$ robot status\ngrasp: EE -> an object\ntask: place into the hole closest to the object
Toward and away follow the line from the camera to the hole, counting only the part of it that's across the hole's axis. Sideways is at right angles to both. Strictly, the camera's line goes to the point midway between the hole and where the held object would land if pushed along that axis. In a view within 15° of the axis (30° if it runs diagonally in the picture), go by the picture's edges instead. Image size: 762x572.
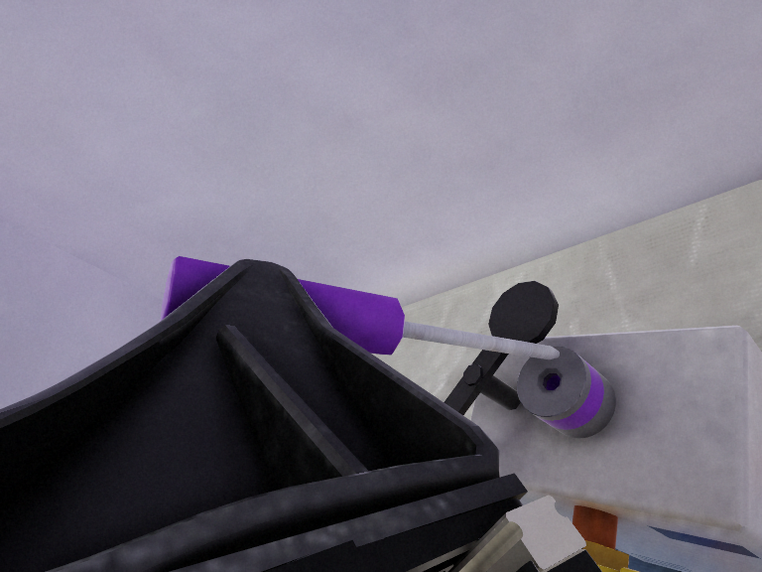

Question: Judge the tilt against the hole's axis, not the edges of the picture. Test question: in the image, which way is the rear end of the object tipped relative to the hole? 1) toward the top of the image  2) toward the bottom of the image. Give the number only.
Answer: 2

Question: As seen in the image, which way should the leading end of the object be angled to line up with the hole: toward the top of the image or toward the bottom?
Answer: bottom

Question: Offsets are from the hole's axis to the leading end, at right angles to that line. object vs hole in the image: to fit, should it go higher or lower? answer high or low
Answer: low

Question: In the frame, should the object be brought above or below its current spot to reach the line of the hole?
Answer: Below

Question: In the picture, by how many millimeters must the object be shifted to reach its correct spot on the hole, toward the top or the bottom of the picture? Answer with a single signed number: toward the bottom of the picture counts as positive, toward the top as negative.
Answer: +9.3 mm
